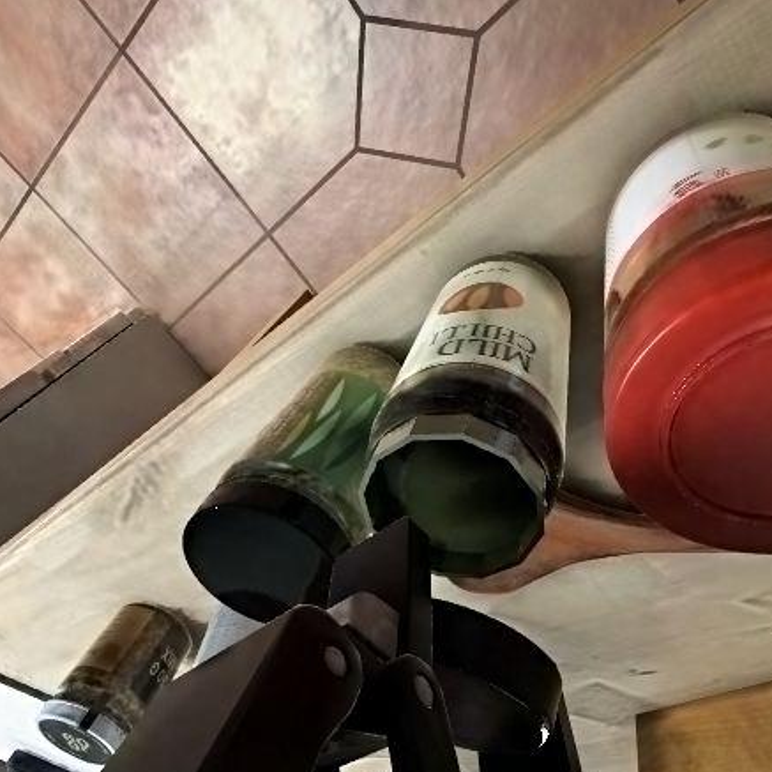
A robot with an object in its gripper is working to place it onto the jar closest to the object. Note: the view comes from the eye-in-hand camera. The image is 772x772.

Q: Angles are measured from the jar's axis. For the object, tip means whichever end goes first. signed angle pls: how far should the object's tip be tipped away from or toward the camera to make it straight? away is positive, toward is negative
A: +11.9°
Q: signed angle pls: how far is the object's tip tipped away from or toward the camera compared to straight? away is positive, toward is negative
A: -11.9°
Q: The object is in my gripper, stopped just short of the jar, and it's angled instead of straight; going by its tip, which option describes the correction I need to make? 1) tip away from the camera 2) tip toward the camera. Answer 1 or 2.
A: 1
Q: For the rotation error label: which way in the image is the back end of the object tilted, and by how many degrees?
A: Left, 4.7°
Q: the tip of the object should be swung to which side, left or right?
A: left
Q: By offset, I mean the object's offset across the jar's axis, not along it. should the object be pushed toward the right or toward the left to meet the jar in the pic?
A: toward the left
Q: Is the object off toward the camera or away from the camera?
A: away from the camera
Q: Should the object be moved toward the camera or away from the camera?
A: toward the camera
